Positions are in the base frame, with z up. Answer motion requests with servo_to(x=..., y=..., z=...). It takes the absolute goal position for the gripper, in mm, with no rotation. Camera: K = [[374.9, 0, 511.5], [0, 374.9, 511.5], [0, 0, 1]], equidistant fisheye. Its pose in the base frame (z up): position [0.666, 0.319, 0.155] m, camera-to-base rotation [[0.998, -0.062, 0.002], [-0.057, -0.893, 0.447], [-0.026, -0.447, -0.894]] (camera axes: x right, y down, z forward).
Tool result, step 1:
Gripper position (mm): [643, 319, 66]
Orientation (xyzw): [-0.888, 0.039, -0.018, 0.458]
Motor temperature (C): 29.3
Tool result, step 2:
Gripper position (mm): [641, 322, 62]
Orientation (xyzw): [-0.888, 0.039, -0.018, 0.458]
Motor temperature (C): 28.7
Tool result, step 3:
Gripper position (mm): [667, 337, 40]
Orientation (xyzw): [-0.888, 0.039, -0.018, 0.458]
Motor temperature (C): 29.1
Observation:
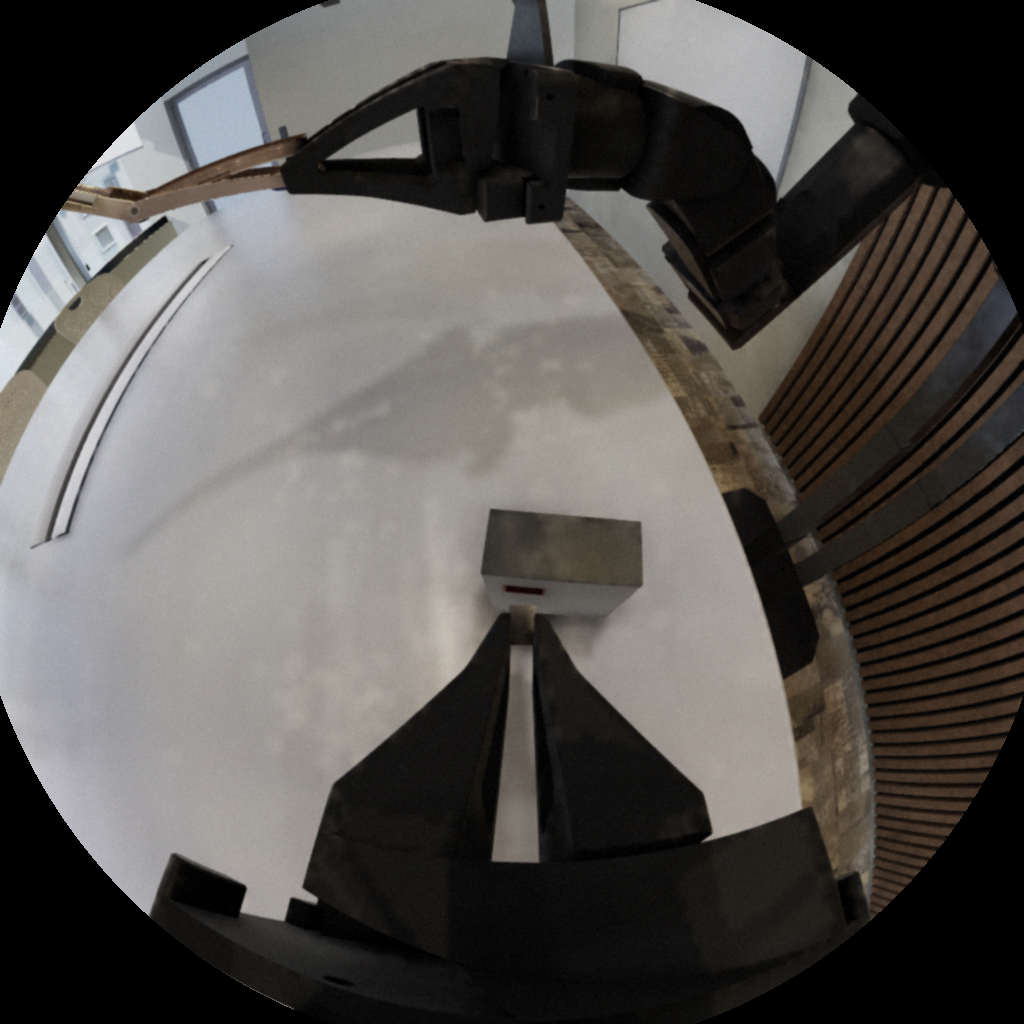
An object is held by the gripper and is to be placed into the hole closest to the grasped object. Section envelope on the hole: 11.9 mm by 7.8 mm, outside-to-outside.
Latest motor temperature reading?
29.1 C
